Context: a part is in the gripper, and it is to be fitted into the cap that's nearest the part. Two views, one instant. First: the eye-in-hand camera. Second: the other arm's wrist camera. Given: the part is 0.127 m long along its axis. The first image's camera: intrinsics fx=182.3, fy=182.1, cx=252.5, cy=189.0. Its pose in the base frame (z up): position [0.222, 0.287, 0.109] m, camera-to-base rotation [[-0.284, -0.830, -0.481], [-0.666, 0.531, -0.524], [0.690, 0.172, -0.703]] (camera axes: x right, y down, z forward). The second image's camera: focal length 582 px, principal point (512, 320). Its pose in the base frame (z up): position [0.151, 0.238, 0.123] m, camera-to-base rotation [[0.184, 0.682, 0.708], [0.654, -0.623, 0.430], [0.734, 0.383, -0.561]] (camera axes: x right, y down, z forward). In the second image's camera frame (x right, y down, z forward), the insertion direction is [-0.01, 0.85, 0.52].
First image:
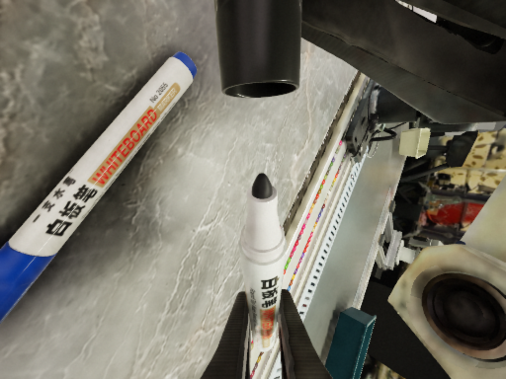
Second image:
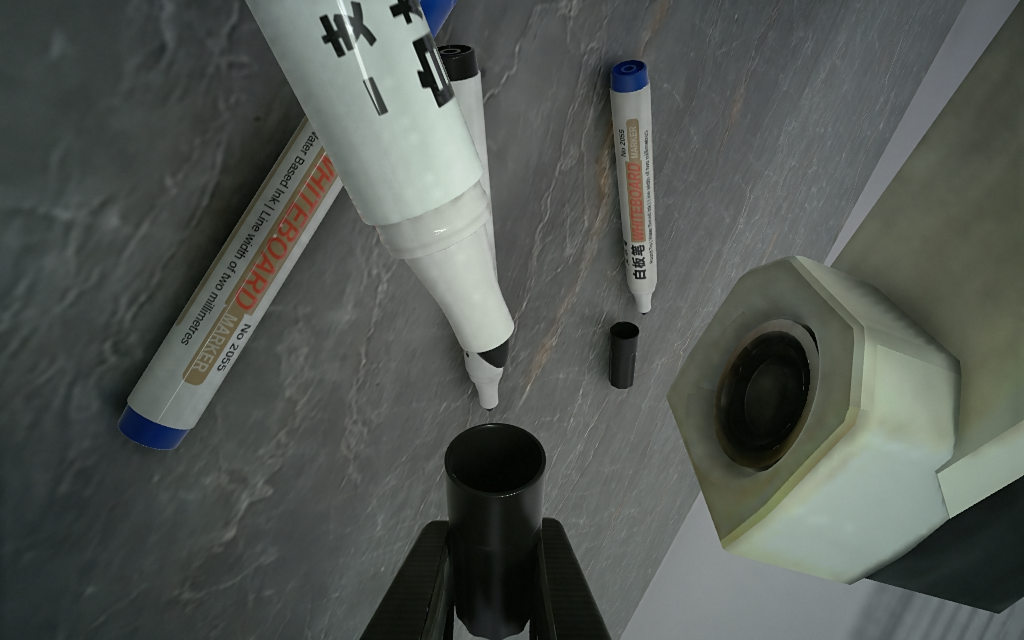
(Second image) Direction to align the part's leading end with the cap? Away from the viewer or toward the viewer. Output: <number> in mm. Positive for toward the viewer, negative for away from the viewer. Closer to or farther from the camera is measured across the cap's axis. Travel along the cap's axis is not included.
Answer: 0.2
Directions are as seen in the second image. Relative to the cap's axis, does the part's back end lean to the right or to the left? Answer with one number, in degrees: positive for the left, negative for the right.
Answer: 20.7
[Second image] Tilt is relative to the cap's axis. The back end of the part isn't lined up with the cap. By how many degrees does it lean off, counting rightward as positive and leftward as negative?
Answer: -20.7°
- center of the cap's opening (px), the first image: (260, 91)
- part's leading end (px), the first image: (261, 173)
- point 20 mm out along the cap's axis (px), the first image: (263, 194)
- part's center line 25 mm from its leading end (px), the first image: (262, 245)
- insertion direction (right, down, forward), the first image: [-0.04, -0.95, -0.31]
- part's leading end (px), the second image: (502, 366)
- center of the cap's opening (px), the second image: (495, 456)
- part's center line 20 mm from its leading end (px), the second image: (437, 224)
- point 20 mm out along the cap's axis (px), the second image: (495, 335)
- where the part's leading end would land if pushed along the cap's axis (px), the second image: (501, 455)
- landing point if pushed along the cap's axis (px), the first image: (259, 90)
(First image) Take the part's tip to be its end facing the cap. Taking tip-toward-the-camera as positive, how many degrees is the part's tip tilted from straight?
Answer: 20.7 degrees
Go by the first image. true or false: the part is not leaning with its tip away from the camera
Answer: true
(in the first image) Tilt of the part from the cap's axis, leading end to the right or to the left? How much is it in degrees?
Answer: 1.0° right
